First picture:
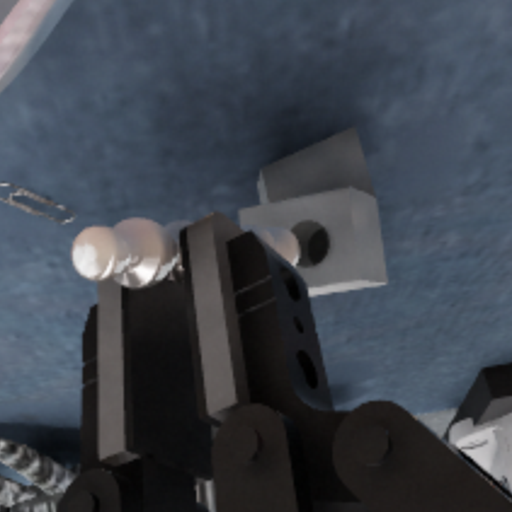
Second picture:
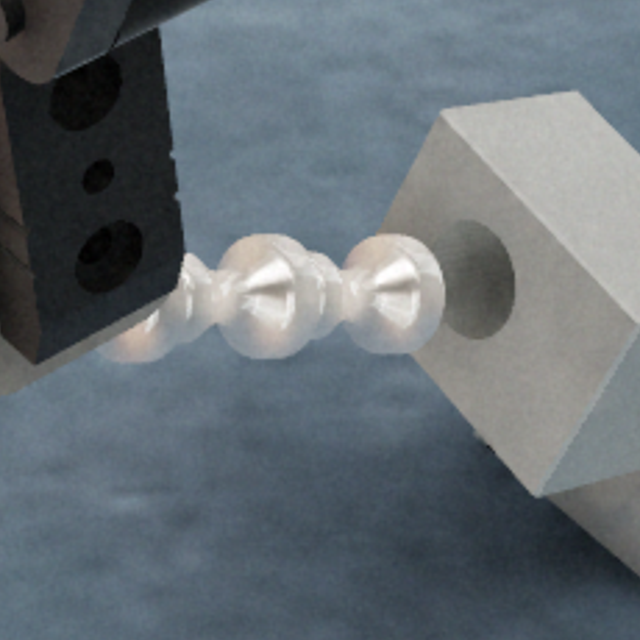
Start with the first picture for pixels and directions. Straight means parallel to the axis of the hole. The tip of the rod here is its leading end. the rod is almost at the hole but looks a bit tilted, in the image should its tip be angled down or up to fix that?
its tip should be angled down.

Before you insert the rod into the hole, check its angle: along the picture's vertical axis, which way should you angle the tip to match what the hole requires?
Down

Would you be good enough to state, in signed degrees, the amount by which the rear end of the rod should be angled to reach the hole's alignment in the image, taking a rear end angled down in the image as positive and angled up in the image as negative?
-4°

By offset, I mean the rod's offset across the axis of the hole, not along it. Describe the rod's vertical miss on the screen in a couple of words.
Too far down

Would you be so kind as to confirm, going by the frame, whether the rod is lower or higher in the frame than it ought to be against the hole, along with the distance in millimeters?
Lower, 3 mm

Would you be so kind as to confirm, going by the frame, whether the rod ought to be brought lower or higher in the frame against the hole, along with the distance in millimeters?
Higher, 3 mm

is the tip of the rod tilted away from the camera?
yes

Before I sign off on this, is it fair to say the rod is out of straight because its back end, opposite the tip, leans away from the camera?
No

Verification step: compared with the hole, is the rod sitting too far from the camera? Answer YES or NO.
YES

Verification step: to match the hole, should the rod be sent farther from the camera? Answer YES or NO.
NO

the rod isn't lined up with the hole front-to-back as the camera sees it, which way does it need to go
forward, toward the camera
